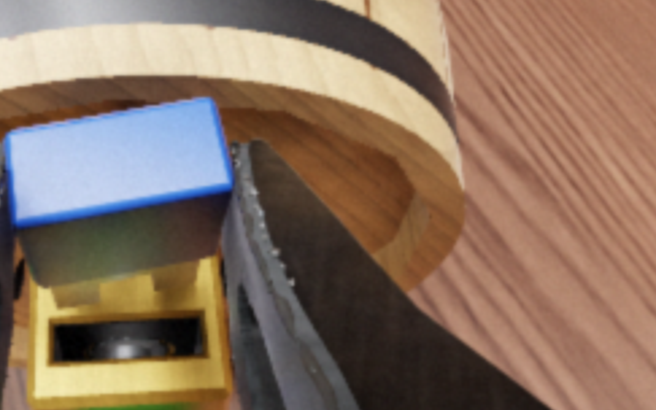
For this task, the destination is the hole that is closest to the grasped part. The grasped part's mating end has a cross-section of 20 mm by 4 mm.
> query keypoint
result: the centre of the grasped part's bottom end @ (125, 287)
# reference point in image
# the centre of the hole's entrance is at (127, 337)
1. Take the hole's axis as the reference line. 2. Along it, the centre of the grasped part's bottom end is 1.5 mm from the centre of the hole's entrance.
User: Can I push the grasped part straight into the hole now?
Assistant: No. Swing the grasped part's rear end 8 degrees to the far side, pivoting on its lower end. Roll it 7 degrees clockwise, as seen from its rear end. Move the grasped part 6.2 mm to the near side. Then push it straight in.
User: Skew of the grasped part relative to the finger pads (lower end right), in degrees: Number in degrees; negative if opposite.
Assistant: 0
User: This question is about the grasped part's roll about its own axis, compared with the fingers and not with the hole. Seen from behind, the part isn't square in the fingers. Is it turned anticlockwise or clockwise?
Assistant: anticlockwise
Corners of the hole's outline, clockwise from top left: (51, 320), (201, 312), (205, 354), (50, 363)
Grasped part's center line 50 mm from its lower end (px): (117, 160)
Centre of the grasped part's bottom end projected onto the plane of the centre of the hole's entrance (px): (125, 291)
